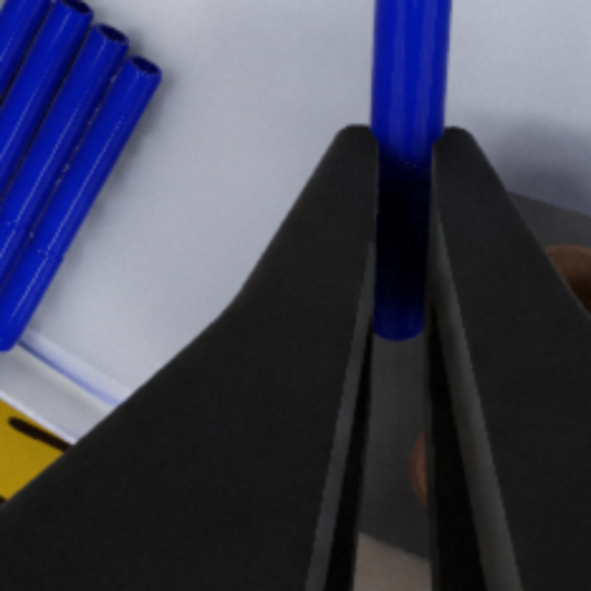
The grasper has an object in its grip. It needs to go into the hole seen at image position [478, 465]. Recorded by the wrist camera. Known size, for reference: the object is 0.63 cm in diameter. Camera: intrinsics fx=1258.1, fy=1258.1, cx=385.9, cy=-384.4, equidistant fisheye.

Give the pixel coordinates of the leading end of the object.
x=397, y=326
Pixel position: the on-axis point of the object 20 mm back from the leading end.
x=405, y=158
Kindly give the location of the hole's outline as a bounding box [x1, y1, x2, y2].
[417, 414, 539, 519]
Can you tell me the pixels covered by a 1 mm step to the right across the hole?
10.0
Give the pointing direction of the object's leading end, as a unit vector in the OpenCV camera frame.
[-0.03, 0.98, 0.19]
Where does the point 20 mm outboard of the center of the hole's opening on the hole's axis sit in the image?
x=471, y=383
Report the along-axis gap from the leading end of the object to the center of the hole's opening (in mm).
19.0
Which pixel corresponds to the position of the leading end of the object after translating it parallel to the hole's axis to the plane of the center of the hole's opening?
x=411, y=409
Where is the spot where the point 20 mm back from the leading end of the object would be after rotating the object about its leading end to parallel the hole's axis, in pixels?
x=377, y=210
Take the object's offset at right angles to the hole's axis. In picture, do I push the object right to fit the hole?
Yes
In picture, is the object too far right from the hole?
No
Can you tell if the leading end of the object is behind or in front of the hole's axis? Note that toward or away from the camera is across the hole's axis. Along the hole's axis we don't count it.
Behind
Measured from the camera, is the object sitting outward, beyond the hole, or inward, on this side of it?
Outward
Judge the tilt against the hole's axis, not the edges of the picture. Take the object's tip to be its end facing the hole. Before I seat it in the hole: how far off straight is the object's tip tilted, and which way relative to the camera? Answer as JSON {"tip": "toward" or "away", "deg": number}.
{"tip": "toward", "deg": 17}
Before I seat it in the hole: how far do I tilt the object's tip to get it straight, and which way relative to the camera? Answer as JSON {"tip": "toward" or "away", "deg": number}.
{"tip": "away", "deg": 17}
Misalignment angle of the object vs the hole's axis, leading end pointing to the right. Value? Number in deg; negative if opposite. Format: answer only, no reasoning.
-8
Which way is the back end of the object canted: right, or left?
It's canted right.
